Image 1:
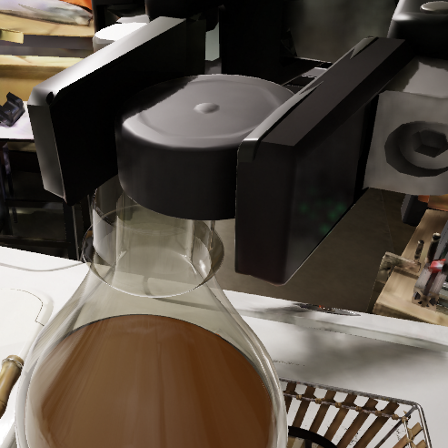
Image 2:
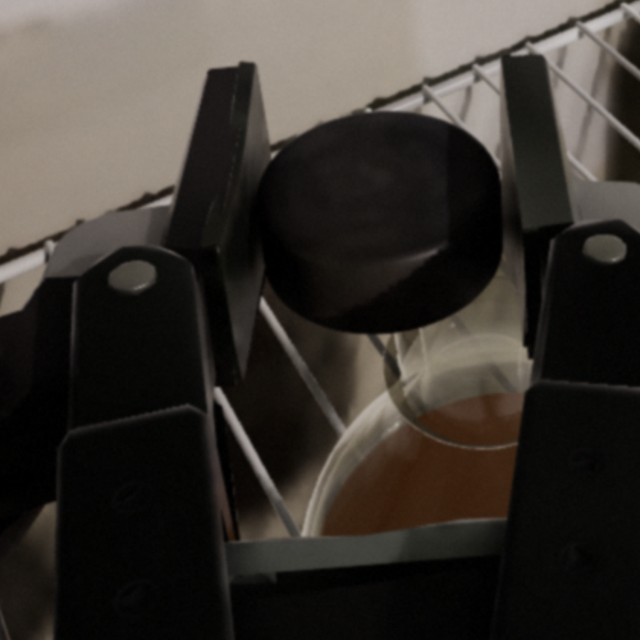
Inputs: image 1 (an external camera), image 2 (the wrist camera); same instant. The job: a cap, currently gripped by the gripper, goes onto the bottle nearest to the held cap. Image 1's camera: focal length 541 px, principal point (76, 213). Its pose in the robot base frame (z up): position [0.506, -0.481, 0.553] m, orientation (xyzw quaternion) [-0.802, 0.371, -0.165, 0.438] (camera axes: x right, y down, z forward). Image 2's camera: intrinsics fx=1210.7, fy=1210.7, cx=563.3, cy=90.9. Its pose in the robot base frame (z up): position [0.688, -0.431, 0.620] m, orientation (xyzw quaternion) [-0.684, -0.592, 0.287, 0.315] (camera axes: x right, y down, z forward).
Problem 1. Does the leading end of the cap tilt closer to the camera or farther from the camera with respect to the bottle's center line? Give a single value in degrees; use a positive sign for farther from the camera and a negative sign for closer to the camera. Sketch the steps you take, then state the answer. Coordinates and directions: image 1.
Leading end at (206, 169)
10 mm back along its center line: (206, 116)
If it were straight, that would be at (211, 115)
The difference has a component of 0.5 px closer to the camera
At about 2.6 px/mm, that's 0.5 / 2.6 = 0.2 mm
Its rear end leans asin(0.2 / 10) = 1° that way, so its leading end points farther from the camera
So: 1

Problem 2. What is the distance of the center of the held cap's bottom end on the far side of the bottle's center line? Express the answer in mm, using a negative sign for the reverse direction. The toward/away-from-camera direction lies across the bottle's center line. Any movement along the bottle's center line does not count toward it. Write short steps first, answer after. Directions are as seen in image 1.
Image 1: leading end at (206, 169), bottle at (153, 195)
Image 2: leading end at (385, 247), bottle at (482, 297)
Let g be the gap along the axis, d the offset away from image 1's camera, and s the offset to the right in image 1
s ≈ 9.4 mm
In image 1 it looks 4.6 mm out along the axis: 0.84 g + 0.54 d - 0.03 s = 4.6
In image 2 it looks 7.5 mm out along the axis: 0.66 g - 0.64 d - 0.41 s = 7.5
Solving: g = 10.4 mm, d = -7.1 mm
So: -7.1

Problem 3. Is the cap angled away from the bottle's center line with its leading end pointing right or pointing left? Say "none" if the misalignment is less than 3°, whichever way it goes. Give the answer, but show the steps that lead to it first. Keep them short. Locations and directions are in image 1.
Leading end at (206, 169)
10 mm back along its center line: (206, 116)
If it were straight, that would be at (211, 115)
The difference has a component of 4.7 px left
At about 6.37 px/mm, that's 4.7 / 6.37 = 0.7 mm
Its rear end leans asin(0.7 / 10) = 4° that way, so its leading end points right
So: Right
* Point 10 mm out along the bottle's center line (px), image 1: (154, 150)
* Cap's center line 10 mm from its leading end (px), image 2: (380, 188)
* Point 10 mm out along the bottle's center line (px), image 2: (477, 245)
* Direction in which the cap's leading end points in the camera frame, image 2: [-0.03, 0.81, 0.59]
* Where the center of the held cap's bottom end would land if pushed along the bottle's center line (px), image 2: (393, 301)
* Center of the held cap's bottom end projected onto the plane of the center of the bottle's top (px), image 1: (202, 219)
